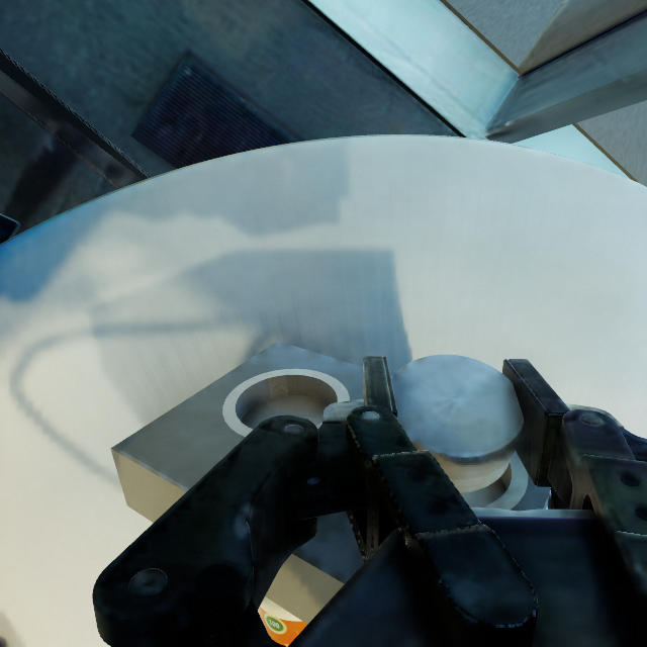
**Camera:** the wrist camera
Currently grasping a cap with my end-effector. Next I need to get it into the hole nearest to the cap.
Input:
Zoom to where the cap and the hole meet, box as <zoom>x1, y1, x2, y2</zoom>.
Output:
<zoom>270, 330, 560, 620</zoom>
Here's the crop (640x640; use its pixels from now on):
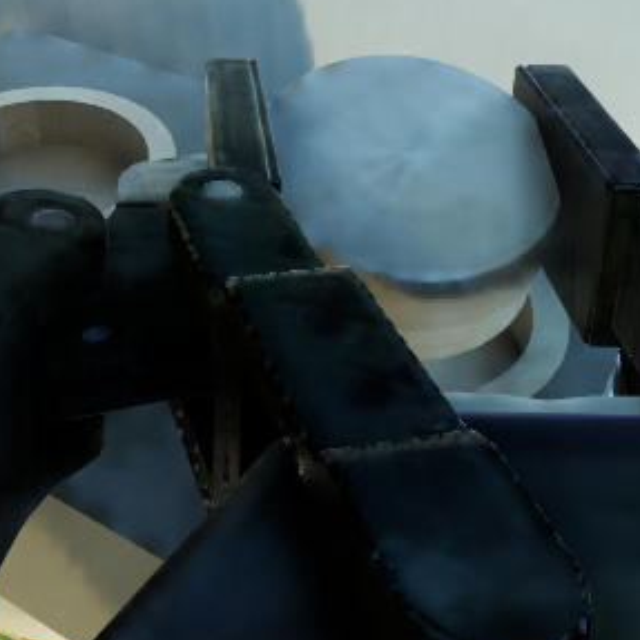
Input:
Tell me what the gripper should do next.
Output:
Swing the cap's tail end 3° left and 13° to the far side, pivoting on its leading end. Shift the cap 0.53 cm to the far side. Then guide it straight in.
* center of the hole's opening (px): x=389, y=295
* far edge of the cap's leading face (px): x=399, y=142
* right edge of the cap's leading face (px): x=532, y=261
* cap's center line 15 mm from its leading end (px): x=402, y=169
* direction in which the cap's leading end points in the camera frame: [0.05, 0.77, 0.64]
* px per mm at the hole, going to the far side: 4.5
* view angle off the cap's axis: 39°
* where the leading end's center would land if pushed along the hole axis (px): x=386, y=319
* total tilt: 14°
